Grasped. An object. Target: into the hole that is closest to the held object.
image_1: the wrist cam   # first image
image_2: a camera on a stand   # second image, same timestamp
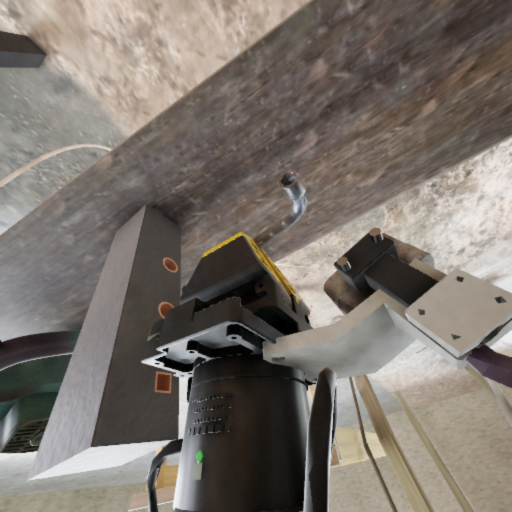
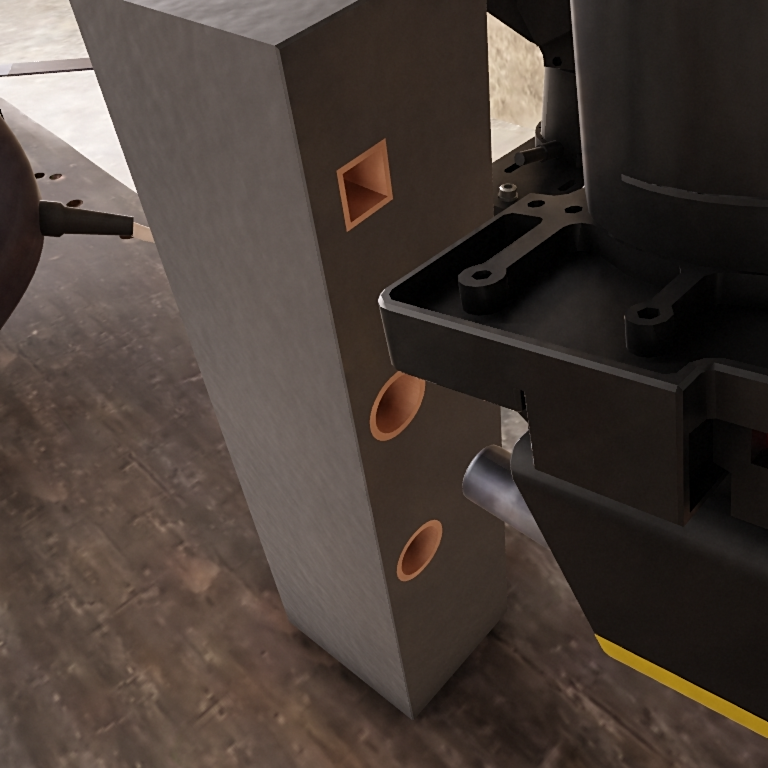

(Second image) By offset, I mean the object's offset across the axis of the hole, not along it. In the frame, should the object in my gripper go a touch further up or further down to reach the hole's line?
up
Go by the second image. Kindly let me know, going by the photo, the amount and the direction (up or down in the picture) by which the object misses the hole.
Down, 4.2 mm
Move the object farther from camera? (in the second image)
No
